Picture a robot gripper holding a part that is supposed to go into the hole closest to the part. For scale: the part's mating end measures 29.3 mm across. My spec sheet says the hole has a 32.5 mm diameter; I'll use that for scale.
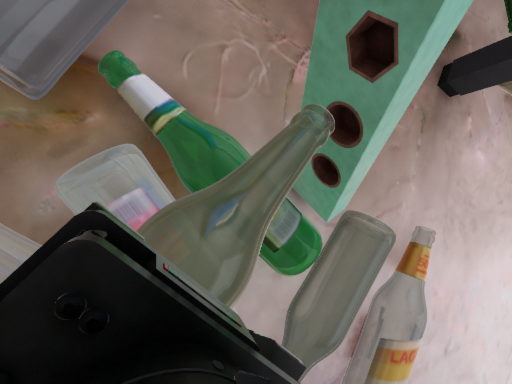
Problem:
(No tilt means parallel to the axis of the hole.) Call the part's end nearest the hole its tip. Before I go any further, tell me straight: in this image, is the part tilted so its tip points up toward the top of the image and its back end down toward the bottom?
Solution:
Yes
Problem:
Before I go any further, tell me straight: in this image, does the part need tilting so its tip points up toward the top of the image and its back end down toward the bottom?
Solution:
No
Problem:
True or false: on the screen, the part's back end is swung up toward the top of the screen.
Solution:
False
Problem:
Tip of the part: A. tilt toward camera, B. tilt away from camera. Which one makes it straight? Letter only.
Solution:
B
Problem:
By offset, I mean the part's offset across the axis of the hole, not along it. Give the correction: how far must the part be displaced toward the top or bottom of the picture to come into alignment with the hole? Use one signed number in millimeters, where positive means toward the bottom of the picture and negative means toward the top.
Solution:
+13.1 mm
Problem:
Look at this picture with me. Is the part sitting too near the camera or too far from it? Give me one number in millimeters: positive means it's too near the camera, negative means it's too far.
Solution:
+5.9 mm
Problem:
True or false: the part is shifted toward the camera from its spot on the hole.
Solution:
True
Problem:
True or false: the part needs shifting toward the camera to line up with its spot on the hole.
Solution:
False
